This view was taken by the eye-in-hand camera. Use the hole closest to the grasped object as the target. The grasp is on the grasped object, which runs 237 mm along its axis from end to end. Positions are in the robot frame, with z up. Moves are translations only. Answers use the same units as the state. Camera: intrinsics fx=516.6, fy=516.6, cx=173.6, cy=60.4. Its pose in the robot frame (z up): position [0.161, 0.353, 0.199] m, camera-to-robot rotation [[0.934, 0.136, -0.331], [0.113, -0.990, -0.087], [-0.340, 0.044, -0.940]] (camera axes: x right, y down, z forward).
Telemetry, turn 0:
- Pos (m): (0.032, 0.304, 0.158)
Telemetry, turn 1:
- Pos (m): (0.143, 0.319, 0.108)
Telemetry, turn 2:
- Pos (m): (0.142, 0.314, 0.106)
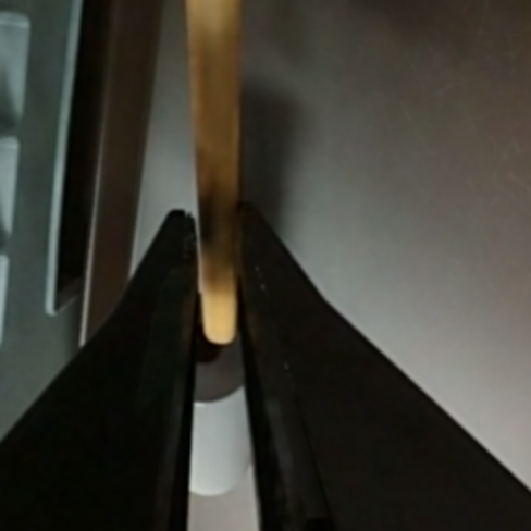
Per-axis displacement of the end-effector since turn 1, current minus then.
(-0.001, -0.005, -0.002)
